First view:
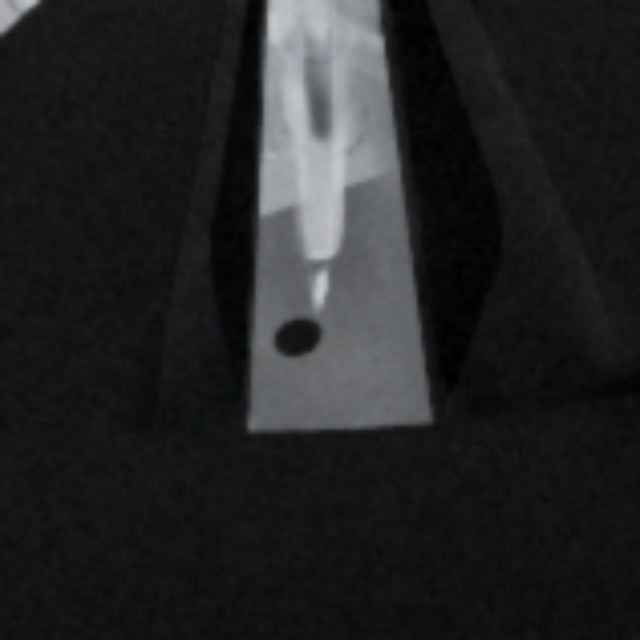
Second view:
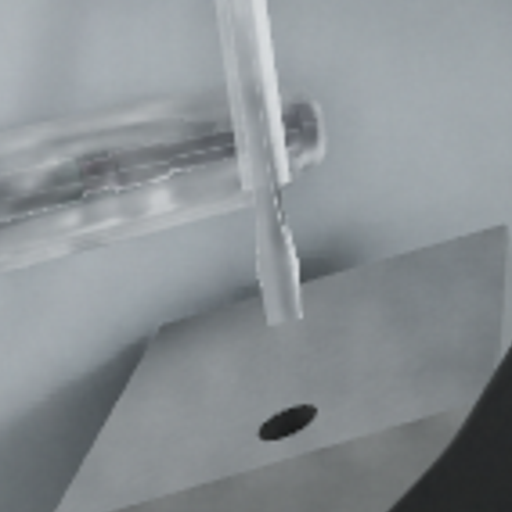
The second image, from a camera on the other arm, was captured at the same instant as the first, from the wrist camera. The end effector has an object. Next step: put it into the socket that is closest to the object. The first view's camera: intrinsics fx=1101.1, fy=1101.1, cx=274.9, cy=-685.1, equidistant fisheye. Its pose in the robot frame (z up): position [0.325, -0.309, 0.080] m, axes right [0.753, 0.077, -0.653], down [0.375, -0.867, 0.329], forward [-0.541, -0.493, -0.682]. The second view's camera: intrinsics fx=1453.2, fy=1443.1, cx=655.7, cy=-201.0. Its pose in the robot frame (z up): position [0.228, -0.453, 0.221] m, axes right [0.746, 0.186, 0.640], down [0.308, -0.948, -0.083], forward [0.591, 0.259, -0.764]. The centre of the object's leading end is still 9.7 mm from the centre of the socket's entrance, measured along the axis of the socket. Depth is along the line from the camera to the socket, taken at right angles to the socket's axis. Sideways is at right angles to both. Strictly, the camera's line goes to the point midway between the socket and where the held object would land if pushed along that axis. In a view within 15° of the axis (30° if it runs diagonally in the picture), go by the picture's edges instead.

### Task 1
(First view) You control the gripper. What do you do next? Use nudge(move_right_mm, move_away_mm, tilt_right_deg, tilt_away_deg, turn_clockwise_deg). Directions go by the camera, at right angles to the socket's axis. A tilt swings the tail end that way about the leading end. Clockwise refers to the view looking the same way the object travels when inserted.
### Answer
nudge(-5.4, 3.6, -17, 11, 0)
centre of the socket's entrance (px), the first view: (297, 337)
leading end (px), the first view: (317, 302)
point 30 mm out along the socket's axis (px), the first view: (215, 237)
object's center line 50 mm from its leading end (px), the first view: (318, 85)
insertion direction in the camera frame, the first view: [0.36, 0.93, 0.10]
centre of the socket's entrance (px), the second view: (287, 422)
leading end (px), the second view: (285, 321)
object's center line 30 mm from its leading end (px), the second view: (251, 83)
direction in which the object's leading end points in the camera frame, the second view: [0.20, 0.95, -0.22]
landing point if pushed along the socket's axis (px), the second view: (308, 392)
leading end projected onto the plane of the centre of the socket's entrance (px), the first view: (341, 332)
